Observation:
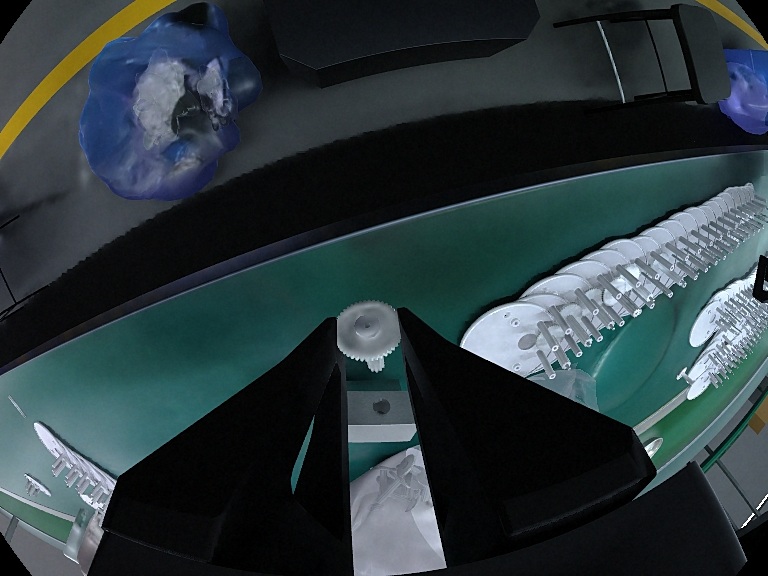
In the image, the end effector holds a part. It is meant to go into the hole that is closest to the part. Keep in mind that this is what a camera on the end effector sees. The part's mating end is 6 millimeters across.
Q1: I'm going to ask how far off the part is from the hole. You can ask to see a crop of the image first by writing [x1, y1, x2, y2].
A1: [290, 290, 420, 420]
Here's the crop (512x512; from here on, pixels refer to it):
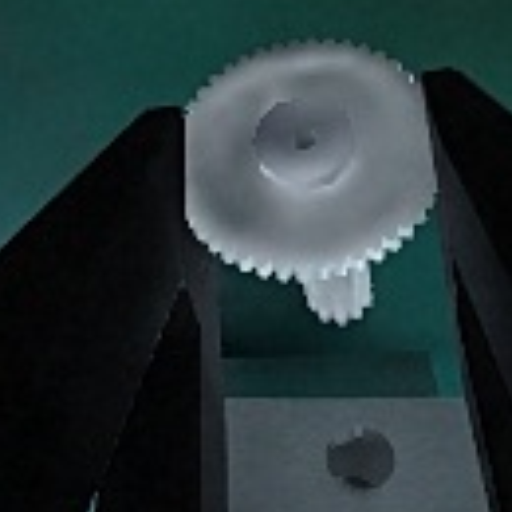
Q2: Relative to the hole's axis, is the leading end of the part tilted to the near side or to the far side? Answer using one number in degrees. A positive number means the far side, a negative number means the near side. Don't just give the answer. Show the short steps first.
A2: Leading end at (340, 295)
20 mm back along its center line: (315, 188)
If it were straight, that would be at (358, 175)
The difference has a component of 18.2 px to the near side
At about 10.37 px/mm, that's 18.2 / 10.37 = 1.8 mm
Its back end leans asin(1.8 / 20) = 5° that way, so its leading end points to the far side
Answer: 5
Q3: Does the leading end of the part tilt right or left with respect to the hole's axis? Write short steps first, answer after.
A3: Leading end at (340, 295)
20 mm back along its center line: (315, 188)
If it were straight, that would be at (358, 175)
The difference has a component of 40.0 px left
At about 12.57 px/mm, that's 40.0 / 12.57 = 3.2 mm
Its back end leans asin(3.2 / 20) = 9° that way, so its leading end points right
Answer: right
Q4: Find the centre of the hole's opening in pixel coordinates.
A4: (360, 458)
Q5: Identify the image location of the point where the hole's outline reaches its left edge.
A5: (325, 452)
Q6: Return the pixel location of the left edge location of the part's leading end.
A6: (309, 291)
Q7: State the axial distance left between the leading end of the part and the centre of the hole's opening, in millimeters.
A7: 34.1 mm
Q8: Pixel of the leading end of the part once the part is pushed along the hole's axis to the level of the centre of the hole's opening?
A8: (319, 434)
